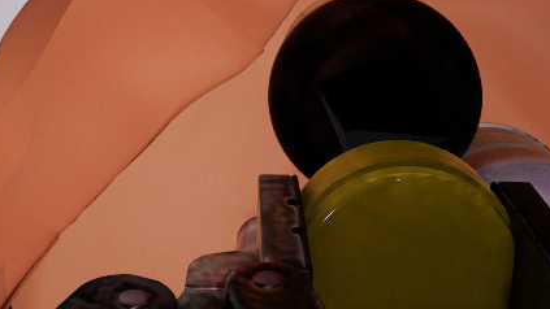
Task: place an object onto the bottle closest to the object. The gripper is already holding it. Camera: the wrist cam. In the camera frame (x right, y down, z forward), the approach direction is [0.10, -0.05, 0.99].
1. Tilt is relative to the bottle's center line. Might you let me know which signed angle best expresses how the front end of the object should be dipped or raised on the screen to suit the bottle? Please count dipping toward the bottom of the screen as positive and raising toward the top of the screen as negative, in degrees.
+12°
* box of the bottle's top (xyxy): [305, 36, 461, 189]
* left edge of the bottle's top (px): (304, 112)
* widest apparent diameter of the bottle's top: 157 px
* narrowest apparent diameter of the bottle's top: 152 px
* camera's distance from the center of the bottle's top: 18.8 cm
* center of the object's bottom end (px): (393, 240)

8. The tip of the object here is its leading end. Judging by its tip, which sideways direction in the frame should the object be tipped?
Right
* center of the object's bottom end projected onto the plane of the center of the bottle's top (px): (385, 216)
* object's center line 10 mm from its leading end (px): (402, 267)

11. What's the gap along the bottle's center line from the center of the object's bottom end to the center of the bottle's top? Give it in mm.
Unclear when looking along the axis: about 1 to 20 mm. A side view would help.
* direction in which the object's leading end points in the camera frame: [0.02, -0.25, 0.97]
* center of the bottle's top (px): (383, 113)

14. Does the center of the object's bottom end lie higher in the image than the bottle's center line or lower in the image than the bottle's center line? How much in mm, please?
21.3 mm lower

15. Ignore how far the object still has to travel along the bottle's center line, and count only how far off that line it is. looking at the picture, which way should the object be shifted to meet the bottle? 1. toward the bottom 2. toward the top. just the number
2
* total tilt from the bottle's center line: 13°
